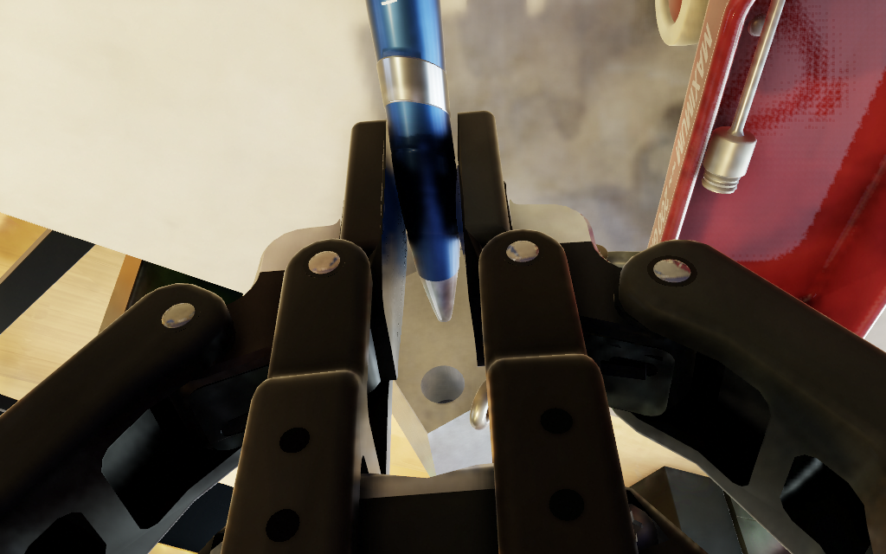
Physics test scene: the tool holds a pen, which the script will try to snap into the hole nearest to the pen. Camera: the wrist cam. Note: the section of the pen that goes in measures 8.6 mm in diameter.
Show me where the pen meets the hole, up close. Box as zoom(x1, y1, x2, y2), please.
zoom(300, 200, 600, 500)
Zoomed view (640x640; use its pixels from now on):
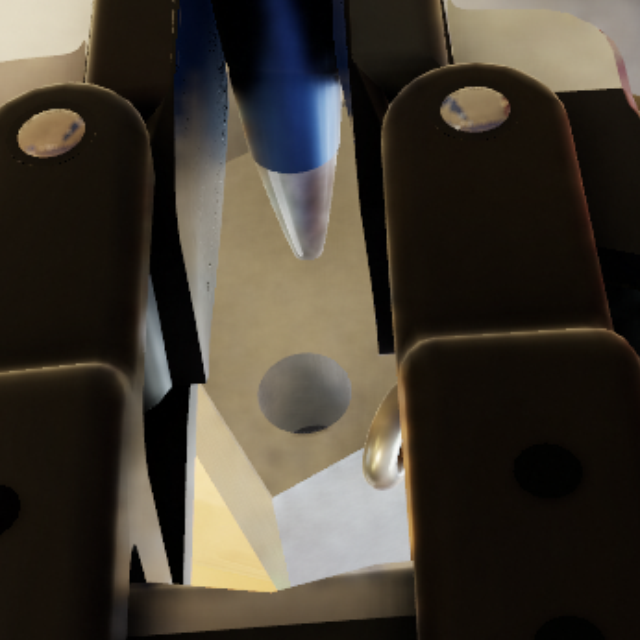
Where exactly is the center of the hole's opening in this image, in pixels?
[304, 392]
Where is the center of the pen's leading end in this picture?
[308, 252]
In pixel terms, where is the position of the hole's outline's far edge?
[298, 353]
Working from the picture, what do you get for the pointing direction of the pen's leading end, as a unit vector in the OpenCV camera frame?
[0.09, 0.72, 0.69]
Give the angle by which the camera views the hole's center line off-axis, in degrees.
32°
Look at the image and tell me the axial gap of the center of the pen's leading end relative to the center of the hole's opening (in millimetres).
20 mm
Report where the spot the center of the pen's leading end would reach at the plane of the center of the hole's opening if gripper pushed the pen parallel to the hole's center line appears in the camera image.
[324, 362]
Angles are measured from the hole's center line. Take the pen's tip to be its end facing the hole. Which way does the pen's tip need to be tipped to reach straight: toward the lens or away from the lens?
Away from the lens, by 6°.
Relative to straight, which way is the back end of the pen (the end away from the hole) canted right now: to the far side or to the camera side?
Far side
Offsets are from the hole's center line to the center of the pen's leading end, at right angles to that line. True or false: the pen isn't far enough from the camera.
False
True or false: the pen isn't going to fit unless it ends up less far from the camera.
True
